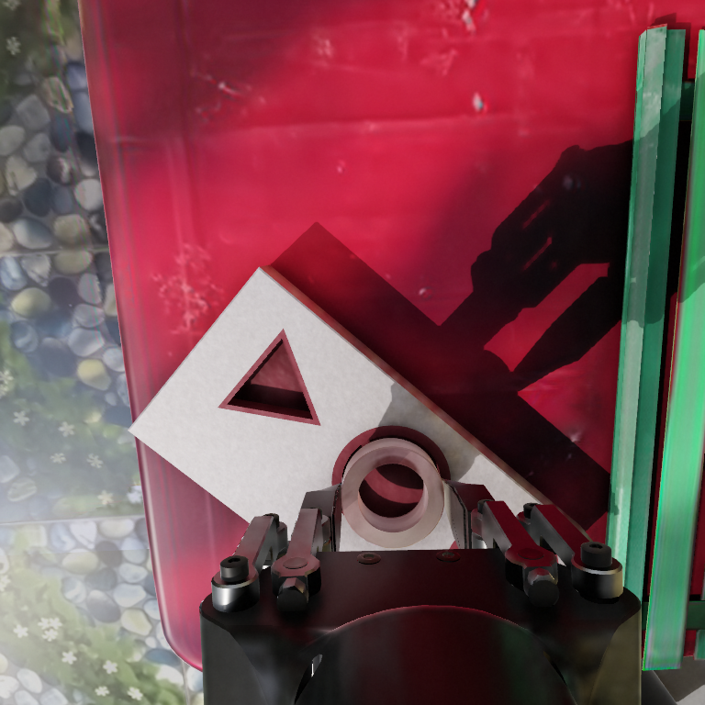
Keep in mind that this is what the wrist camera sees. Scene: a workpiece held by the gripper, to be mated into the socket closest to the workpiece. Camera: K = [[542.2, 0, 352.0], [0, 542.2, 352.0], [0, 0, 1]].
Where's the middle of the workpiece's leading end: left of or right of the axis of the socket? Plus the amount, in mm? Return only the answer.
0 mm

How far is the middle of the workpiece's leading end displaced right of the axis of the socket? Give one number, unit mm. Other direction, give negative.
0

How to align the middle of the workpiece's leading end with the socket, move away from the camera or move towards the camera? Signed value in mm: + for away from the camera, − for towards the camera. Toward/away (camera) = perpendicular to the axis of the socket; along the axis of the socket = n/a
0

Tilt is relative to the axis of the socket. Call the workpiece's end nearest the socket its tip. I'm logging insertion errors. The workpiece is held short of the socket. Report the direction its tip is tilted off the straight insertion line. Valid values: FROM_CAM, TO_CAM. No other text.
FROM_CAM

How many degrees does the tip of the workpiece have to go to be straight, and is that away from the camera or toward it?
7°, toward the camera
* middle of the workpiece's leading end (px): [390, 485]
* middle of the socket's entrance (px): [391, 482]
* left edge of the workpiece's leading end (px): [343, 492]
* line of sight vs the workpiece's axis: 18°
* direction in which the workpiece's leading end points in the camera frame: [0.02, -0.06, 1.00]
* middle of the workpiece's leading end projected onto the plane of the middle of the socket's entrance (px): [390, 481]
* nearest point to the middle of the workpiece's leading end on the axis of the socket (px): [391, 486]
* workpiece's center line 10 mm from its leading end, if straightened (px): [392, 495]
